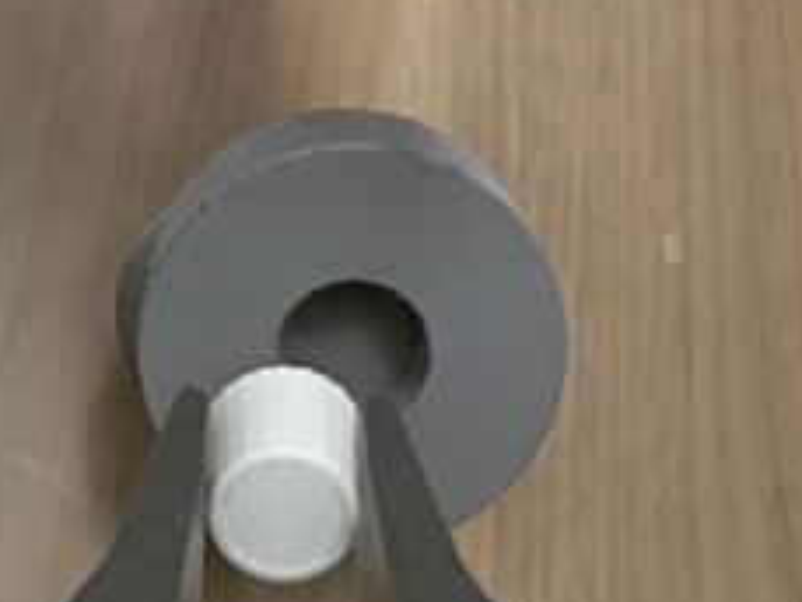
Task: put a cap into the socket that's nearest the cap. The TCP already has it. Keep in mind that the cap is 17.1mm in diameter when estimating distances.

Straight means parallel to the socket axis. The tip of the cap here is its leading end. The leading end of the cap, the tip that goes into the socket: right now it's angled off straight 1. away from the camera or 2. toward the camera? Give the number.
2
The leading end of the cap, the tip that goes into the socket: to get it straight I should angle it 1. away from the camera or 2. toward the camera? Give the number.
1
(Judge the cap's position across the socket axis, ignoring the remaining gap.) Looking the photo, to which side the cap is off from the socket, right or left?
Left
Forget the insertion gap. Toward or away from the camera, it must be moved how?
Away from the camera
